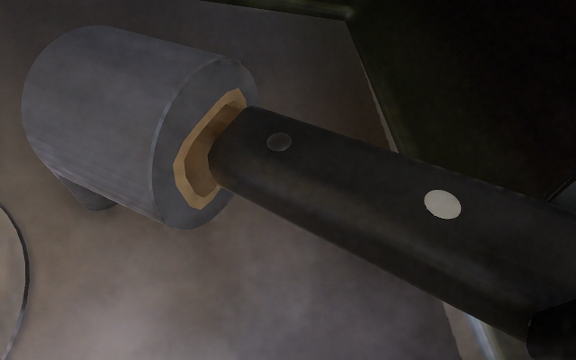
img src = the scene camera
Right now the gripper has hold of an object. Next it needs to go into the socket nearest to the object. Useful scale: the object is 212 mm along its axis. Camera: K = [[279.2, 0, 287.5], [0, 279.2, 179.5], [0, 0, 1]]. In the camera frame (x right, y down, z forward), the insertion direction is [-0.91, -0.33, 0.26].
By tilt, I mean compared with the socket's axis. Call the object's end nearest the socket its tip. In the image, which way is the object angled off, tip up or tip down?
Tip up

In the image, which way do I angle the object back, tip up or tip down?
Tip down

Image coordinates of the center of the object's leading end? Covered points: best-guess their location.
(237, 147)

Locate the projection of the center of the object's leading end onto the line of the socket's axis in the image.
(229, 153)

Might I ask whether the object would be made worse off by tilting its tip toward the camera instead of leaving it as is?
No

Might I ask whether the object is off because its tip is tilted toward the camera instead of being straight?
No

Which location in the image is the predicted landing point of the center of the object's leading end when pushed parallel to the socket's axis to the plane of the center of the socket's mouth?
(227, 143)

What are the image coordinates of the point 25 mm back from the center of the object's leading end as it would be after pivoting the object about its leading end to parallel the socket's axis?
(310, 172)

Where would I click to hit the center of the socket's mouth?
(219, 149)

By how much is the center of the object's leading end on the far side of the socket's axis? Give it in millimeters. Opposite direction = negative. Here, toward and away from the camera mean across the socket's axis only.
3.8

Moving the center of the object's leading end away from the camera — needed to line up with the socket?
no

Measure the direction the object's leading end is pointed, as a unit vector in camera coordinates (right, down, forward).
[-0.84, -0.36, 0.40]

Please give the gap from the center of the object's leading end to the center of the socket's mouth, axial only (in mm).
3.8

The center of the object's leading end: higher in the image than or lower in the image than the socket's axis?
higher

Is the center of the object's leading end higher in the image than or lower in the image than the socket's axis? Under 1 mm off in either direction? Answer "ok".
higher

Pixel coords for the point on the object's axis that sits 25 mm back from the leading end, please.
(305, 175)

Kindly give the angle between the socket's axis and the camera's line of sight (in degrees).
60
